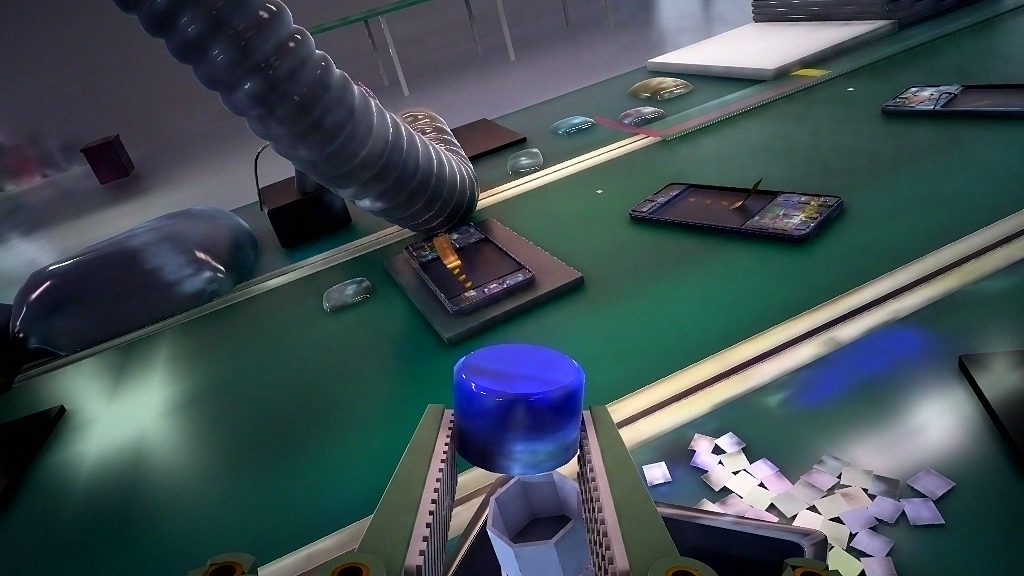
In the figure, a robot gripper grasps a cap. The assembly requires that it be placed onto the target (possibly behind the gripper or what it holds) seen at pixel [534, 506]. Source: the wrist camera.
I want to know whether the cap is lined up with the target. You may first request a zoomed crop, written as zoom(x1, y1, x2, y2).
zoom(350, 306, 620, 576)
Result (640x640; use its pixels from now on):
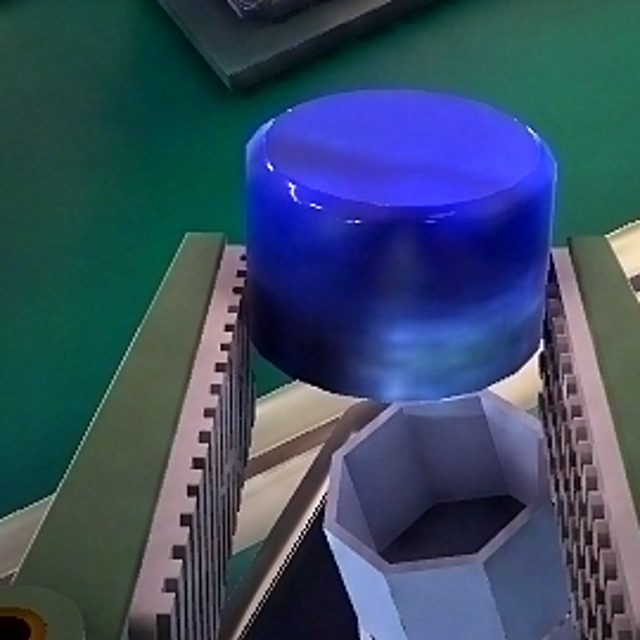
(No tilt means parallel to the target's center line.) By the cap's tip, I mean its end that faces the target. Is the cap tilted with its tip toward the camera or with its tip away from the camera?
It's tilted 7° with its tip toward the camera.
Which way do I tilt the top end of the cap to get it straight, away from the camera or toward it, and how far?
Toward the camera, 7 degrees
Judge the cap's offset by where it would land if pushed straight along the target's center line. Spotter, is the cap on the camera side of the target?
No
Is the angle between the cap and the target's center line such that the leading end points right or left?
Left
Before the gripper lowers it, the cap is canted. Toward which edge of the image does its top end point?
Right
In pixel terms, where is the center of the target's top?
(437, 475)
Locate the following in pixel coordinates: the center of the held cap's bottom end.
(394, 315)
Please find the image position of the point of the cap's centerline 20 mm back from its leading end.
(400, 156)
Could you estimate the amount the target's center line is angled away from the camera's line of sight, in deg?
45°
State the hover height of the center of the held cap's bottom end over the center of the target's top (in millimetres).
21.1 mm
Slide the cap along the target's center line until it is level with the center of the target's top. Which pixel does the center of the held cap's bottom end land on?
(436, 447)
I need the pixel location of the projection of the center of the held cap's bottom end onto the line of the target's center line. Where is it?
(393, 342)
